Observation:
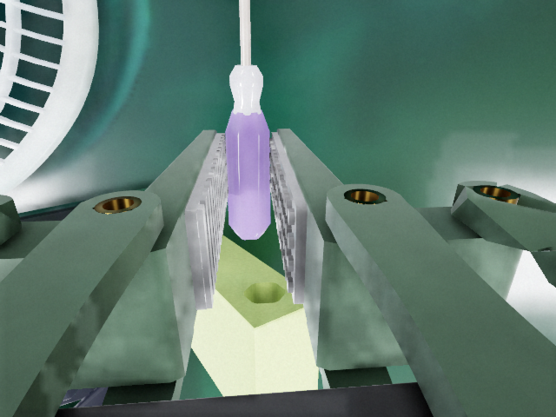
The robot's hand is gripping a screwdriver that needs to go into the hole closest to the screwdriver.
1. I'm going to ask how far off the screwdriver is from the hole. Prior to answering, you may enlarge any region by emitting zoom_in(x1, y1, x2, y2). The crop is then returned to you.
zoom_in(90, 50, 390, 350)
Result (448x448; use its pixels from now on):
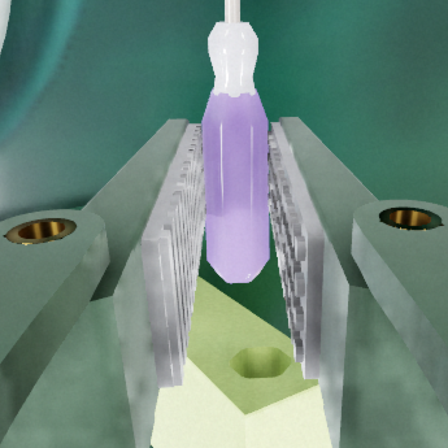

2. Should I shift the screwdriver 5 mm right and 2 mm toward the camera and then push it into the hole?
Not yet. Tilt the screwdriver's rear end 9.0 degrees away from the camera, pivoting on its leading end. Then make that move, and guide it straight in.
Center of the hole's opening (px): x=260, y=361
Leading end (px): x=238, y=273
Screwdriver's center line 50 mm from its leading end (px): x=234, y=80
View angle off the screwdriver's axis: 59.8 degrees
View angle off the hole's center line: 59.2 degrees
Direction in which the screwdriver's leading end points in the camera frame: [-0.02, 0.90, 0.44]
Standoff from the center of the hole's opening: 26 mm
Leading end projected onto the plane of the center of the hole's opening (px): x=241, y=358
